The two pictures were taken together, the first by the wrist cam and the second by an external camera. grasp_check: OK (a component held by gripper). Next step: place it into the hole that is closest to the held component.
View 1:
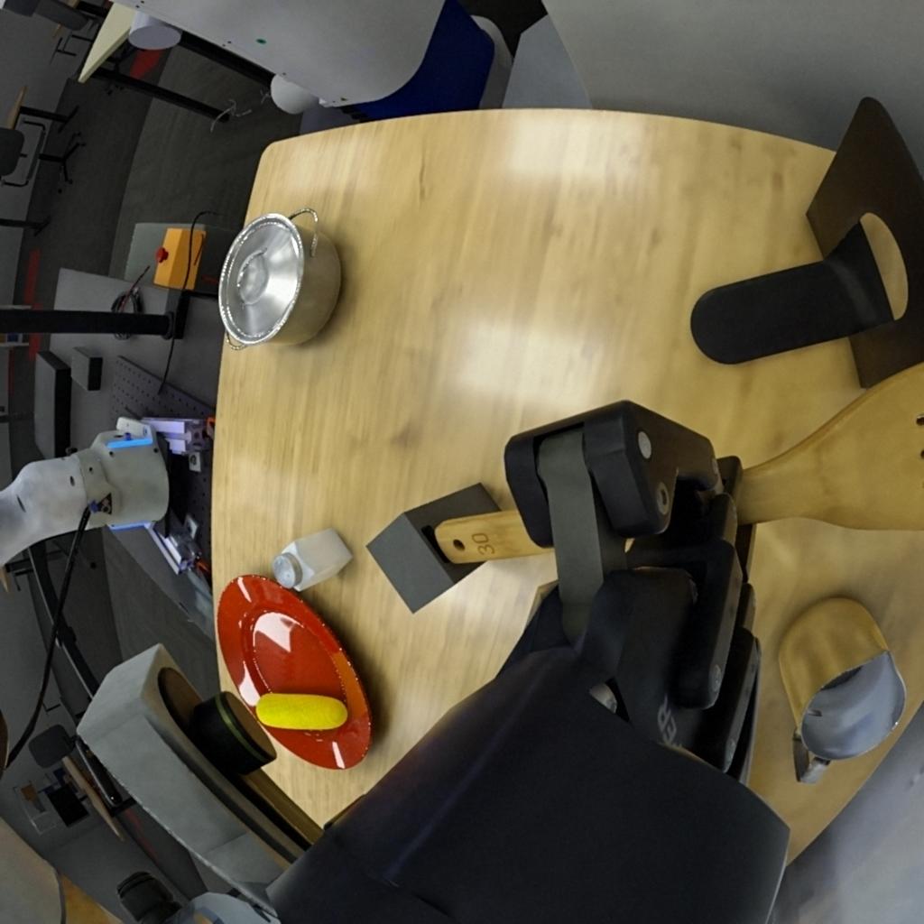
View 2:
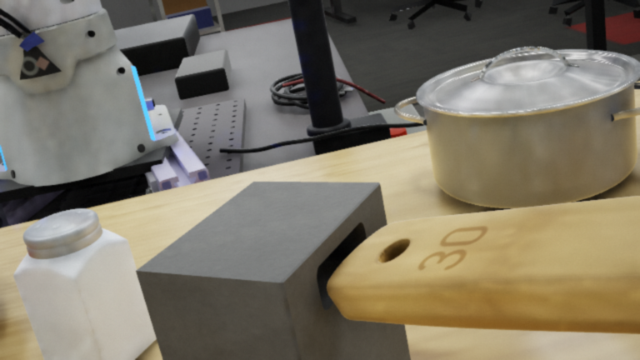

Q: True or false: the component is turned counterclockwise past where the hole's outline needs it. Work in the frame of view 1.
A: True

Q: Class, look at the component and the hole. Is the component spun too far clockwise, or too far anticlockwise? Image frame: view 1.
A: anticlockwise

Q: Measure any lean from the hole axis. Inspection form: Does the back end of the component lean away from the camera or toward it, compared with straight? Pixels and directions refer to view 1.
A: The back end leans 19° toward the camera.

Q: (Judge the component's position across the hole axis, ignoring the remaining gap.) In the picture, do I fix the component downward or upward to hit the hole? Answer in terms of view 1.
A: Fix it upward in the picture.

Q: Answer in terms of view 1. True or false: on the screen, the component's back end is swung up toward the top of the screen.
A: False
